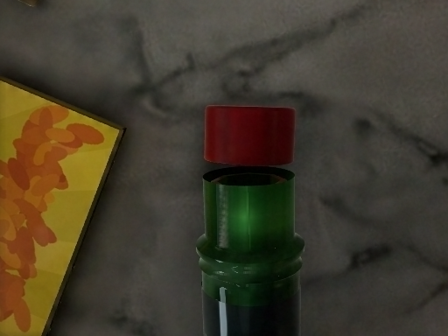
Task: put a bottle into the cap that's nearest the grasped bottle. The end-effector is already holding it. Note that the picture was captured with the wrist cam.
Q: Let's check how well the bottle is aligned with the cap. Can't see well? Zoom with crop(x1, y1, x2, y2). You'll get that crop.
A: crop(130, 86, 380, 336)
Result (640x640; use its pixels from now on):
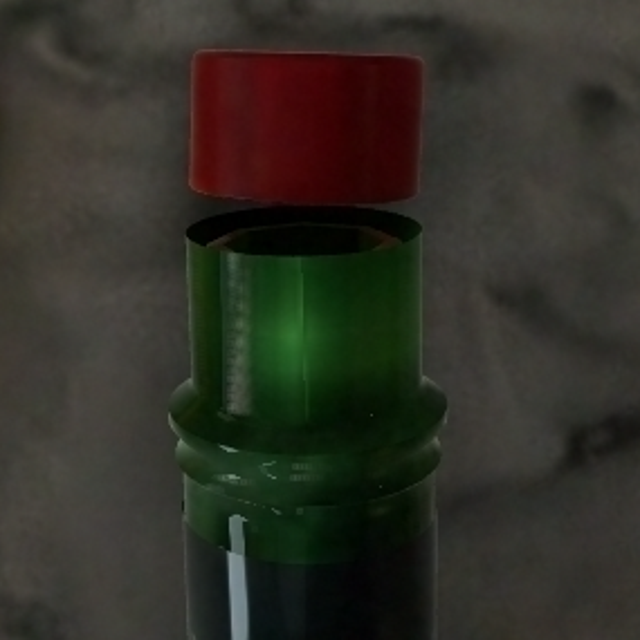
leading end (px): [303, 228]
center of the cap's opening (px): [303, 188]
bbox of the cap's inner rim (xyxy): [194, 176, 415, 204]
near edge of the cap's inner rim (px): [303, 203]
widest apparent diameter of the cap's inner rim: 222 px
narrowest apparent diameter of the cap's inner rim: 27 px
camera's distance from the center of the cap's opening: 11.6 cm
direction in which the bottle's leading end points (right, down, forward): [-0.03, -0.98, -0.20]
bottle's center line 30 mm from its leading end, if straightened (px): [292, 527]
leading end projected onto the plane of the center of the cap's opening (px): [304, 200]

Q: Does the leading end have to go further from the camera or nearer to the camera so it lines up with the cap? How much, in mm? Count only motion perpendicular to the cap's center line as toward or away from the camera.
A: further, 9.0 mm

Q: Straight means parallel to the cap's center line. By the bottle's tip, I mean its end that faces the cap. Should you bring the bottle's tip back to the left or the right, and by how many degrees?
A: The right, 3°

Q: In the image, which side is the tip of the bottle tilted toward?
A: Left

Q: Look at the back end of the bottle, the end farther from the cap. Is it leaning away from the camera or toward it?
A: Away

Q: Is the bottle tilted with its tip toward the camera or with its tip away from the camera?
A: It's tilted 4° with its tip toward the camera.
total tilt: 5 degrees
